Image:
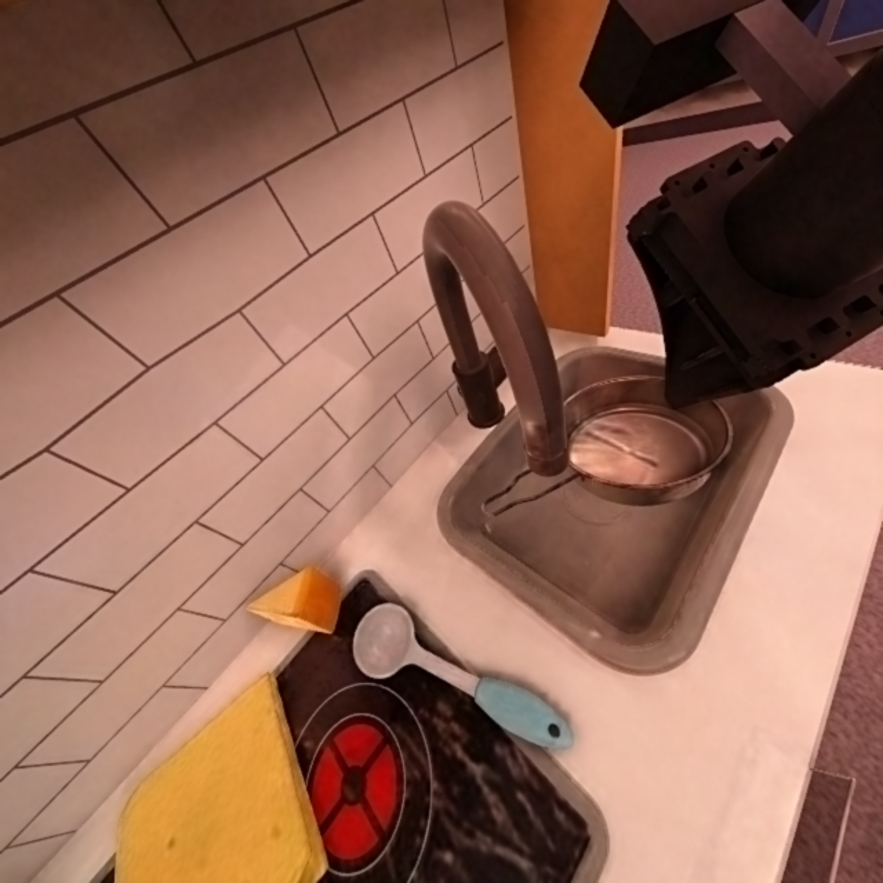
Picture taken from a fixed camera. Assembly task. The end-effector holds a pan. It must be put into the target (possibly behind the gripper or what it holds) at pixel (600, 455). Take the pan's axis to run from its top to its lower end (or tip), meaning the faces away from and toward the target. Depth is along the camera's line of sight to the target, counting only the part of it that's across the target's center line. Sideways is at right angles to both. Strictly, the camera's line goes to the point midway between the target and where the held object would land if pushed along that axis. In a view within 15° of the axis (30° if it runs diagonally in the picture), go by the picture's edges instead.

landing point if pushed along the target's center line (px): (627, 466)
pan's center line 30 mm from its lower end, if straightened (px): (635, 425)
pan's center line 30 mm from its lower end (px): (632, 423)
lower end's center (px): (630, 453)

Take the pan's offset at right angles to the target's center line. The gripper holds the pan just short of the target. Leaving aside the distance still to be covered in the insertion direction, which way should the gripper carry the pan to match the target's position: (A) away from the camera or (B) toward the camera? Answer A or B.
A

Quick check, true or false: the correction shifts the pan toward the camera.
False
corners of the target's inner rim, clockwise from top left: (574, 345), (789, 388), (652, 676), (432, 514)
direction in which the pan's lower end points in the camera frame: [0.34, 0.67, 0.66]

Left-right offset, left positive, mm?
-19.2 mm

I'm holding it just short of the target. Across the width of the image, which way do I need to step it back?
To the left.

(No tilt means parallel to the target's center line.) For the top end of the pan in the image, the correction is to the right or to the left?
right
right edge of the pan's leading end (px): (708, 459)
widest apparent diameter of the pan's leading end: 144 px
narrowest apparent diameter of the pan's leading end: 95 px

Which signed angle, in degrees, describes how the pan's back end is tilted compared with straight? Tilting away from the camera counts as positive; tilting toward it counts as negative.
+4.3°

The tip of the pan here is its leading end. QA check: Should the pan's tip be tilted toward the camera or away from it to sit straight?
The tip should be tilted 4.3° away from the camera.
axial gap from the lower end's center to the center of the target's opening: 16.5 mm
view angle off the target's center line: 35.3°
